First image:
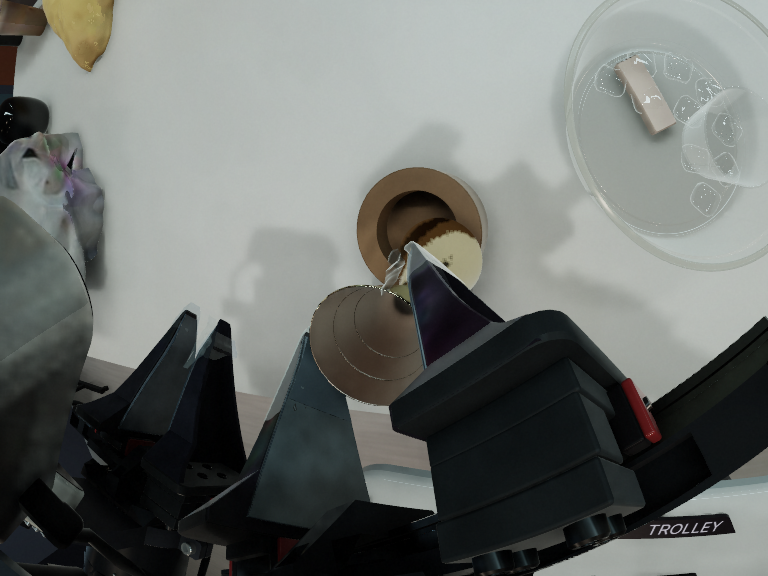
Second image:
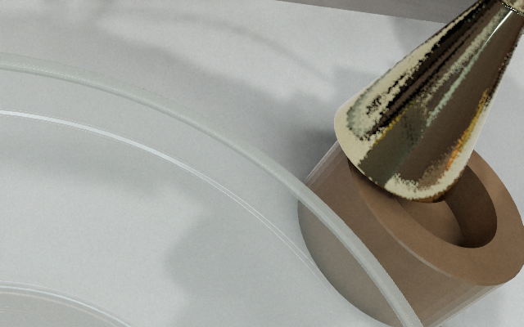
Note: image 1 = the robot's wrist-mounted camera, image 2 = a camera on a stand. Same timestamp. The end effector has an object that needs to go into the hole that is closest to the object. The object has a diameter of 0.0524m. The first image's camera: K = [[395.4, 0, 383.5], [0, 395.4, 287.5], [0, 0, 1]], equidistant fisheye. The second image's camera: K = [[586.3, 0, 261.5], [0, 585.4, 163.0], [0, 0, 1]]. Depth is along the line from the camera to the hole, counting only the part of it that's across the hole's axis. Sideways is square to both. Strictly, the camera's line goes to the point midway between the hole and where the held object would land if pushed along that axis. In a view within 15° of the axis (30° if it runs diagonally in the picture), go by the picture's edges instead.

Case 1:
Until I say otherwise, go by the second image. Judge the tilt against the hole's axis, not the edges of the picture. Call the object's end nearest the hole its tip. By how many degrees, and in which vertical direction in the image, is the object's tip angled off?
4° down

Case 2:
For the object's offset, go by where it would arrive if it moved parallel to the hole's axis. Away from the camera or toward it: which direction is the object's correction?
Away from the camera.

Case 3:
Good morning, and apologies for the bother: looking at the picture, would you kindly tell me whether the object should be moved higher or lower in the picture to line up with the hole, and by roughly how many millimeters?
Lower, by 21.4 mm

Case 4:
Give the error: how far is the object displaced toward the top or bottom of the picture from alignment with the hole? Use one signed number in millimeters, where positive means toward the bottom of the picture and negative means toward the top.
-21.4 mm
